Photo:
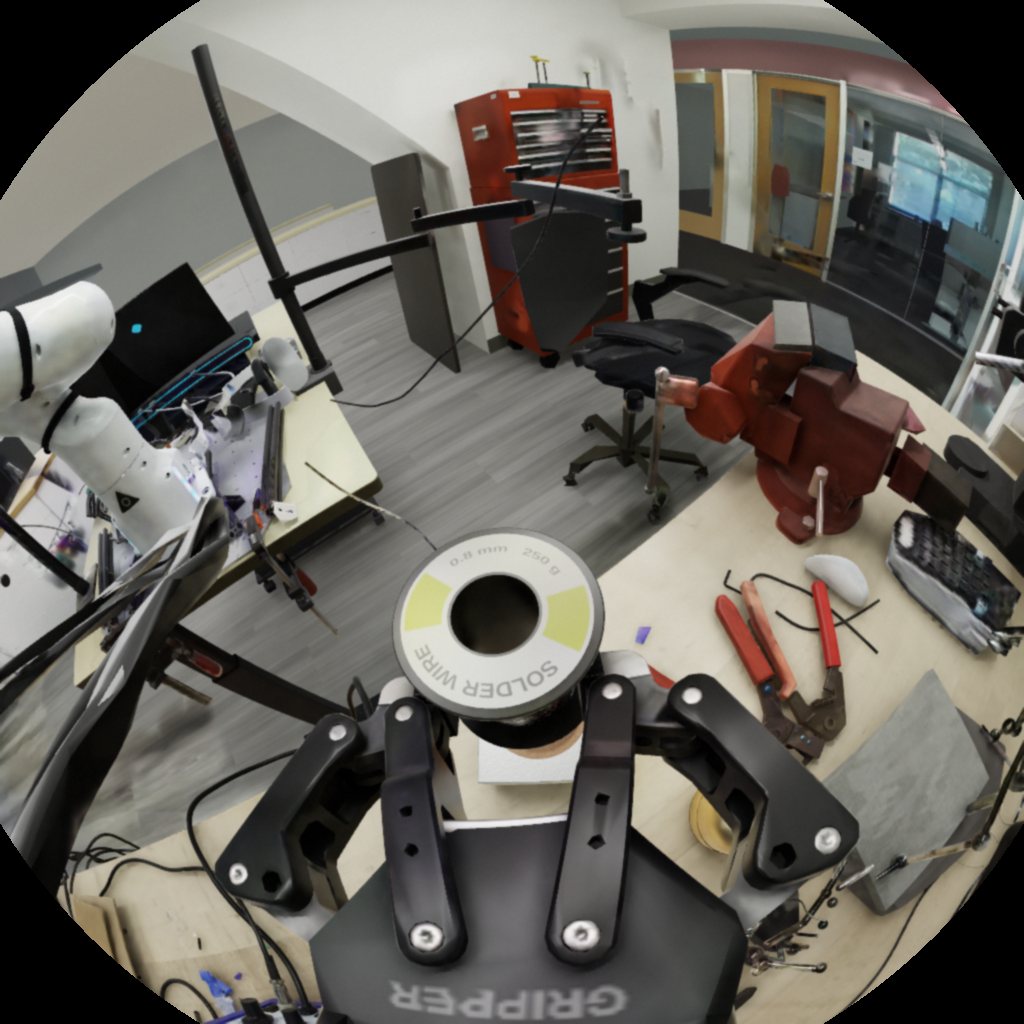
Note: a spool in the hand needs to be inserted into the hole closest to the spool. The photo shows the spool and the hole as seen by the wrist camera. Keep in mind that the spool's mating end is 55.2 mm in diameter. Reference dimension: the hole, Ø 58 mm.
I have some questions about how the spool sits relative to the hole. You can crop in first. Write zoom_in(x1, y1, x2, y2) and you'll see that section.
zoom_in(330, 540, 750, 960)
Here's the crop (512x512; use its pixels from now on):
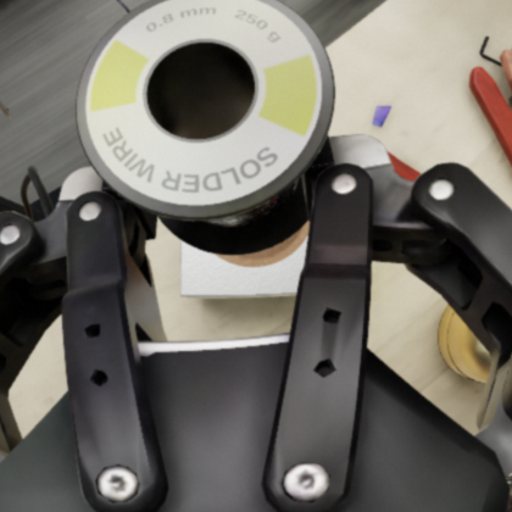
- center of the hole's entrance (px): [253, 208]
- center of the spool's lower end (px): [234, 167]
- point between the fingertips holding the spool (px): [221, 97]
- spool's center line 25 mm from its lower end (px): [223, 138]
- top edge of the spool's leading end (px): [234, 86]
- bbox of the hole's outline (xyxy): [201, 159, 306, 259]
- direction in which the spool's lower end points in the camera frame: [0.14, 0.64, 0.76]
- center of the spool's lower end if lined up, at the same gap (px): [215, 130]
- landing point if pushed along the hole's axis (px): [265, 229]
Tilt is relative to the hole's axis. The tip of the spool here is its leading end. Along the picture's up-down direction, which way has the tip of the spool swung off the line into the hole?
Downward
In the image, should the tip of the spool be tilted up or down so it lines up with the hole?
up
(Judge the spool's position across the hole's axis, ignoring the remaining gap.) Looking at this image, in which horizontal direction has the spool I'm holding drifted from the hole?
To the right.
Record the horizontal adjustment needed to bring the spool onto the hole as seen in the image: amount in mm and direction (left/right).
6 mm left
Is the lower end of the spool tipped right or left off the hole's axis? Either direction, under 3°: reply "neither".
neither
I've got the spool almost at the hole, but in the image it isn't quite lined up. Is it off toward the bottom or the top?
bottom
